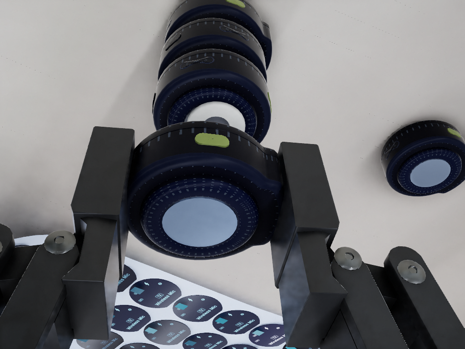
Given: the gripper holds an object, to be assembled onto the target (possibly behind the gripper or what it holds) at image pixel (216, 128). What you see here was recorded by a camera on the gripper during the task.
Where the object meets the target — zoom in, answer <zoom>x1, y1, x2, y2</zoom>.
<zoom>110, 30, 360, 280</zoom>
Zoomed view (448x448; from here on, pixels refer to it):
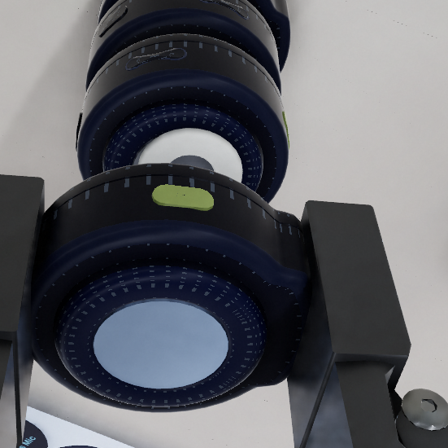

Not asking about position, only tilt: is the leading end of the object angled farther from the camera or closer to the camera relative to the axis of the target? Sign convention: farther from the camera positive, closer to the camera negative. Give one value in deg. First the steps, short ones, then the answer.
Leading end at x=170, y=264
10 mm back along its center line: x=170, y=331
If it were straight, that would be at x=168, y=332
The difference has a component of 0.5 px closer to the camera
At about 6.29 px/mm, that's 0.5 / 6.29 = 0.1 mm
Its tail end leans asin(0.1 / 10) = 1° that way, so its leading end points farther from the camera
=> 1

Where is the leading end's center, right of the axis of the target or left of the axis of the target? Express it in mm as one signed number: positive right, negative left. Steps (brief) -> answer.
Leading end at x=170, y=264, target at x=190, y=176
Gap along the axis ≈ 22.8 mm
Pushed straight on, it lands at x=173, y=139
Its miss has a component of 17.3 px left
Scale that way ≈ 7.57 px/mm
Offset = 17.3 / 7.57 = 2.3 mm
=> -2.3

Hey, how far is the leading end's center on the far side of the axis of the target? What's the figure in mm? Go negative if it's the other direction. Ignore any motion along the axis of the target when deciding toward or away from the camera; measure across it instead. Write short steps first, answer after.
Leading end at x=170, y=264, target at x=190, y=176
Gap along the axis ≈ 22.8 mm
Pushed straight on, it lands at x=173, y=139
Its miss has a component of 36.5 px closer to the camera
Scale that way ≈ 5.97 px/mm
Offset = 36.5 / 5.97 = 6.1 mm
=> -6.1

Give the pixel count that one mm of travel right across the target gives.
7.4

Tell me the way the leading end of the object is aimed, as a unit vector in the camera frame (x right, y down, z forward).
[-0.04, -0.70, 0.71]

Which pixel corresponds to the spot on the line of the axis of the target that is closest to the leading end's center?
x=189, y=301
